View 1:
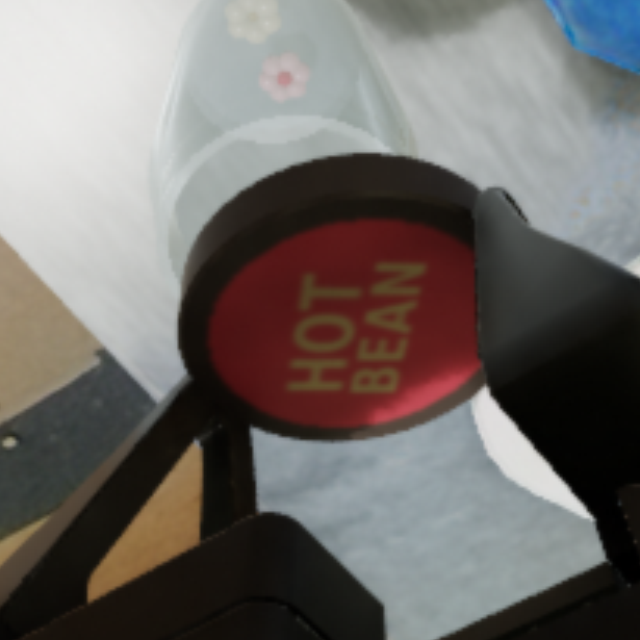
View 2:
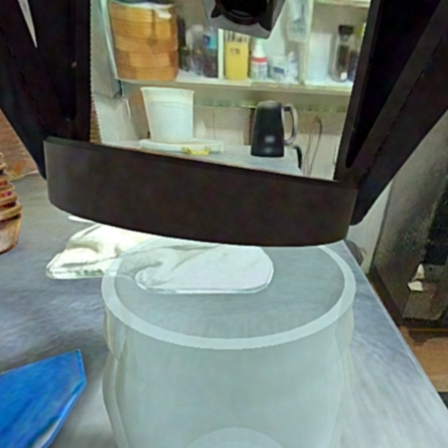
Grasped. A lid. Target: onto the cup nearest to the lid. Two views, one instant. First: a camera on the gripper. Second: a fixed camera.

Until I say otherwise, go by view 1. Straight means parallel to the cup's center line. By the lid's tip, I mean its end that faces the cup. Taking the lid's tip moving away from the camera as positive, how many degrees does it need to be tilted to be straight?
10°
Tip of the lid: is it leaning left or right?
Right.
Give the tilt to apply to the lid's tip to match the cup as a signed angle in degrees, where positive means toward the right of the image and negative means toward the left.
-2°
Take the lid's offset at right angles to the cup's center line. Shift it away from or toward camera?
Toward
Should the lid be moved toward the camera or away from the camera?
toward the camera
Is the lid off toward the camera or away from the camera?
away from the camera
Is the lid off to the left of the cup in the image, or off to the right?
It's off to the right.
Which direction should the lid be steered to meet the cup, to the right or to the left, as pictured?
It should be steered to the left.
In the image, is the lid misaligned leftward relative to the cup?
No
